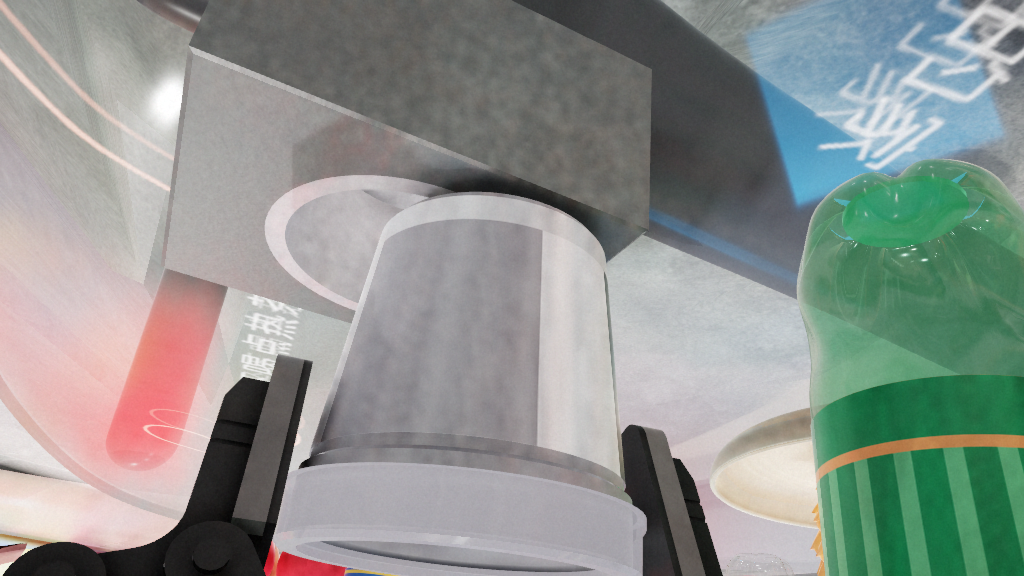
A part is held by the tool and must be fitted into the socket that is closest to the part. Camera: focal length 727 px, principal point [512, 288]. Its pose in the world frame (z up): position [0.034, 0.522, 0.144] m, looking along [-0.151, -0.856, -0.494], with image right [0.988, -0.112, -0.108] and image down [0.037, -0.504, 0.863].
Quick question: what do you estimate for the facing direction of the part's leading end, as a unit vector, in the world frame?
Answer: [-0.01, 0.05, -1.00]
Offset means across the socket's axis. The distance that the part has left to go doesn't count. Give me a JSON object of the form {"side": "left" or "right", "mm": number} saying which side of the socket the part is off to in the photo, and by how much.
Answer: {"side": "right", "mm": 21}
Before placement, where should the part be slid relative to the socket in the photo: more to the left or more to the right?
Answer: It should be slid more to the left.
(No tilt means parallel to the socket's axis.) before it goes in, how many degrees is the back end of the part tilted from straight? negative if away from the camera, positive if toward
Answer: -3°
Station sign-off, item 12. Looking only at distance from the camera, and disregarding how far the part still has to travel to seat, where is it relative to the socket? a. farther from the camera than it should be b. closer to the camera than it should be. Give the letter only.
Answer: b
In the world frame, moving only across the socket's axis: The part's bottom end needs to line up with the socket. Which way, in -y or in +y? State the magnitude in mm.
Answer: -y, 12 mm
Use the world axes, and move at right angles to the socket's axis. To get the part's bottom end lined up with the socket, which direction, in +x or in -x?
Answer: -x
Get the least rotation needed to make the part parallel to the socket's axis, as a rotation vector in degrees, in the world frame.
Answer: [-3, -1, 0]
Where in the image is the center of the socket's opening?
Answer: [404, 262]
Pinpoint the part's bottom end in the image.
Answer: [493, 252]
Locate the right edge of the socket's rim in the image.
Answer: [520, 283]
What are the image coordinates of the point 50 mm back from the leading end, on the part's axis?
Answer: [468, 468]
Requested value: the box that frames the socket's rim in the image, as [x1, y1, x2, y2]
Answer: [285, 190, 522, 318]
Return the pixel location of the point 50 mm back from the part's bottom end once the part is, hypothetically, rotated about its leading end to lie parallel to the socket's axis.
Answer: [463, 464]
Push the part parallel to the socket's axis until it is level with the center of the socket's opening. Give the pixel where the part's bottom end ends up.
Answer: [495, 239]
